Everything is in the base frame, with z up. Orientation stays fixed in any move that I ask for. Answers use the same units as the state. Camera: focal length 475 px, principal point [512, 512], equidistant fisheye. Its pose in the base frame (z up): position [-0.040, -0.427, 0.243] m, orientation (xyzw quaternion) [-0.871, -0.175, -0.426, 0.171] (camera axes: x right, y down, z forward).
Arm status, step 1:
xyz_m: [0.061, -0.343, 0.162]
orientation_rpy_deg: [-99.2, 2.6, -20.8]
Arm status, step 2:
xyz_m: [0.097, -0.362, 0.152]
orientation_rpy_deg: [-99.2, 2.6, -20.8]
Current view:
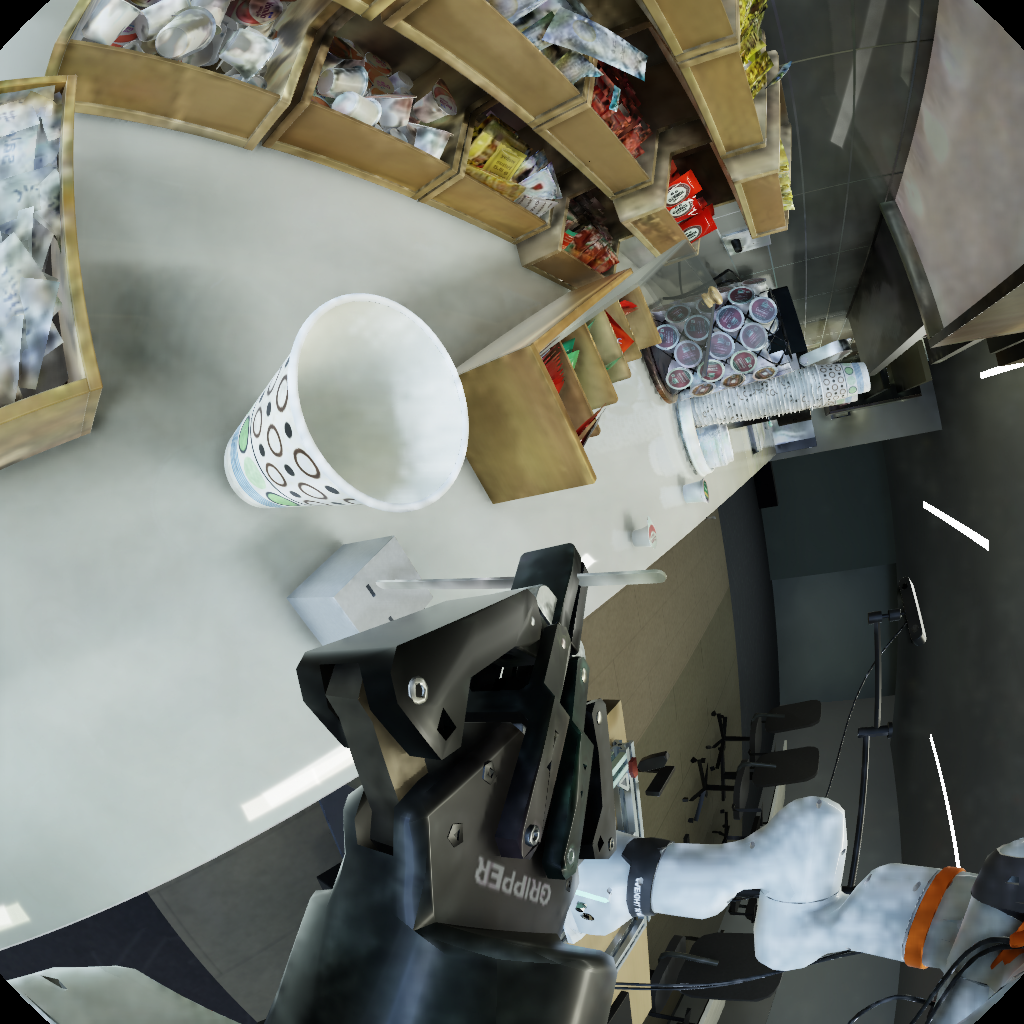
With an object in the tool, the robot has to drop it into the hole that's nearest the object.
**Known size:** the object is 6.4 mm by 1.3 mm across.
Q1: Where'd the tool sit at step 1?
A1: [0.061, -0.343, 0.162]

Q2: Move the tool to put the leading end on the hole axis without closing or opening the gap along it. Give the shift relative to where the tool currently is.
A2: [0.001, -0.003, 0.000]

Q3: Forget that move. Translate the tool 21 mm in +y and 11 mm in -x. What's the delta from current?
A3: [-0.011, 0.021, 0.000]
